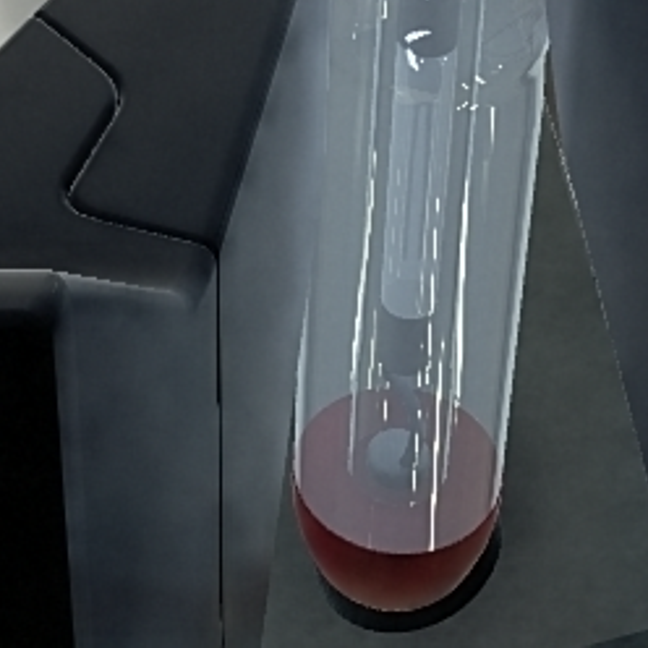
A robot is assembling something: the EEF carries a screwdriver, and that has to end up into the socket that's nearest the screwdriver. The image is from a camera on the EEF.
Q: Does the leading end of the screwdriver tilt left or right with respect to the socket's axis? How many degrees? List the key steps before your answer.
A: Leading end at (391, 547)
30 mm back along its center line: (413, 240)
If it were straight, that would be at (271, 272)
The difference has a component of 143.2 px right
At about 15.22 px/mm, that's 143.2 / 15.22 = 9.4 mm
Its back end leans asin(9.4 / 30) = 18° that way, so its leading end points left
Answer: left, 18 deg
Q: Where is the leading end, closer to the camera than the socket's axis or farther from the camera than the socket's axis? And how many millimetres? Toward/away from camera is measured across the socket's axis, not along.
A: closer, 11.6 mm
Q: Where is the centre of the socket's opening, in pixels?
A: (407, 542)
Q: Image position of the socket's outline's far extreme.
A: (375, 470)
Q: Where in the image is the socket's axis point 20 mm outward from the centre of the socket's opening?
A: (340, 388)
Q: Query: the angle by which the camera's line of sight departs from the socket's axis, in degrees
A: 38 deg
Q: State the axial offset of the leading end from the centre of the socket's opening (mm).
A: 15.2 mm
